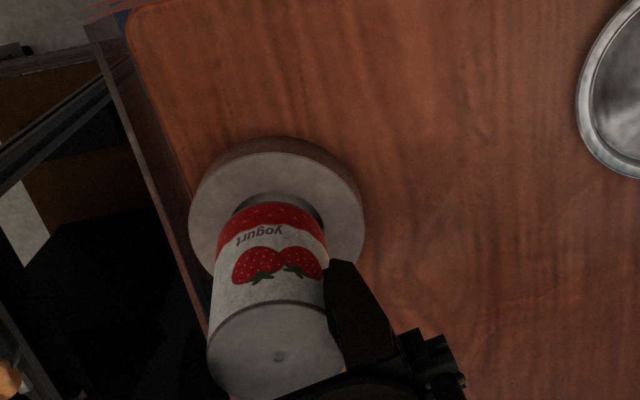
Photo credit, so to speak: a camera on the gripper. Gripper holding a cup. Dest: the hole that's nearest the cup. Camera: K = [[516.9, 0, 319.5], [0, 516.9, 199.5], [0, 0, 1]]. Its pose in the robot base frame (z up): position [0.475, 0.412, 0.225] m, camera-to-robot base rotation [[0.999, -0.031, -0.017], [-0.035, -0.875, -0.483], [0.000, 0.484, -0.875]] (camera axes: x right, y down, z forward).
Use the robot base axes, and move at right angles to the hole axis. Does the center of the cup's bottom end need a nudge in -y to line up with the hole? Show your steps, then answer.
Move right ≈ 1.5 mm, along [0.98, -0.19, 0.00]
Move away from the camera ≈ 12.3 mm, along [-0.19, -0.98, 0.00]
y: 1.5 × -0.19 + 12.3 × -0.98 = -12.3 mm
Answer: yes
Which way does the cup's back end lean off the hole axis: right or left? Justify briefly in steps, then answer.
Leading end at (271, 245)
50 mm back along its center line: (277, 334)
If it were straight, that would be at (258, 332)
The difference has a component of 18.8 px right
At about 3.07 px/mm, that's 18.8 / 3.07 = 6.1 mm
Its back end leans asin(6.1 / 50) = 7° that way, so its leading end points left
Answer: right
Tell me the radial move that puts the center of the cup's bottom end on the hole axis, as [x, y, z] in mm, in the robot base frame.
[-0.9, -12.4, 0.0]
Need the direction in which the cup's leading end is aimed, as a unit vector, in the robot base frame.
[-0.12, 0.03, -0.99]
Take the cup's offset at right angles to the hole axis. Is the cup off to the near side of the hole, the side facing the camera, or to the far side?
near
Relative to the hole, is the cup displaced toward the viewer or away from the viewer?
Toward the viewer
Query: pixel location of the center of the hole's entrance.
(276, 233)
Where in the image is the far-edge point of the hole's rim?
(271, 272)
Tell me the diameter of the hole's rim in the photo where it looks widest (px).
96
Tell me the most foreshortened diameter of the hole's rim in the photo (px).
81
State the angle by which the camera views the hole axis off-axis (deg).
33
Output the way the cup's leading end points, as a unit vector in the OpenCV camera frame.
[-0.12, -0.51, 0.85]
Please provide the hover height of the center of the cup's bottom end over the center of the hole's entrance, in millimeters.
28.6
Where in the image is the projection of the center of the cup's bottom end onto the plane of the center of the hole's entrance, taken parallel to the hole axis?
(276, 210)
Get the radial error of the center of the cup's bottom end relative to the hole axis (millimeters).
12.4
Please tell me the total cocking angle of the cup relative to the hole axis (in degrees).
7
